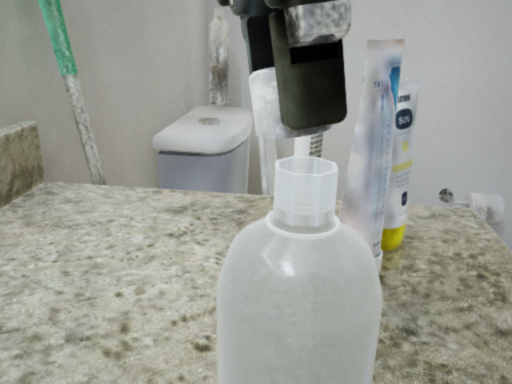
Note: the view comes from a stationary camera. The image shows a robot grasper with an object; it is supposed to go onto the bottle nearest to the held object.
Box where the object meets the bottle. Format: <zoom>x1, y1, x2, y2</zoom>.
<zoom>210, 60, 380, 230</zoom>
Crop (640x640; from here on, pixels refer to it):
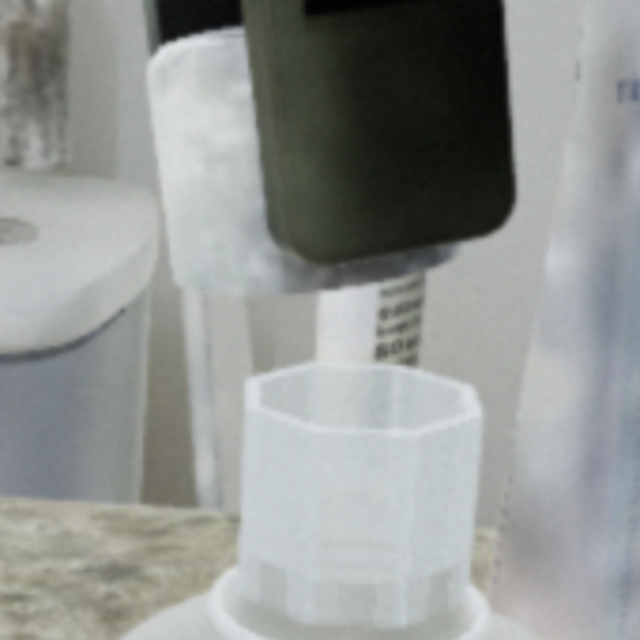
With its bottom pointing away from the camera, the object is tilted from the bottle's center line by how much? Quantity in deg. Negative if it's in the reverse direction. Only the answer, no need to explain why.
-0.6
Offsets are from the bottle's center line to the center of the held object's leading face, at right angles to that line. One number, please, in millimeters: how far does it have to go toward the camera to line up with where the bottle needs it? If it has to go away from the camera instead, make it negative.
+11 mm
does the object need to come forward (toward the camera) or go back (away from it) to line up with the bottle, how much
forward, 11 mm
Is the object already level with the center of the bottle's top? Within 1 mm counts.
no
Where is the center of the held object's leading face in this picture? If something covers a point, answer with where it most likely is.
(318, 259)
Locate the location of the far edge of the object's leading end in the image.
(322, 231)
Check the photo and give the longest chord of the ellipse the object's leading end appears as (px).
293 px
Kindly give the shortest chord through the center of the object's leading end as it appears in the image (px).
59 px
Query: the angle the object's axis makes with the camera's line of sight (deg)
78.5°
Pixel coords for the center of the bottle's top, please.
(361, 394)
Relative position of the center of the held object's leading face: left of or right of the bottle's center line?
left
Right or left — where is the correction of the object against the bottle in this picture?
Right
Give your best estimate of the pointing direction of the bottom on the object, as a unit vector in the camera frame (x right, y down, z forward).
[0.13, 0.94, 0.32]
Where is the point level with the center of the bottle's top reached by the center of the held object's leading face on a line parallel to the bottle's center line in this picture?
(312, 359)
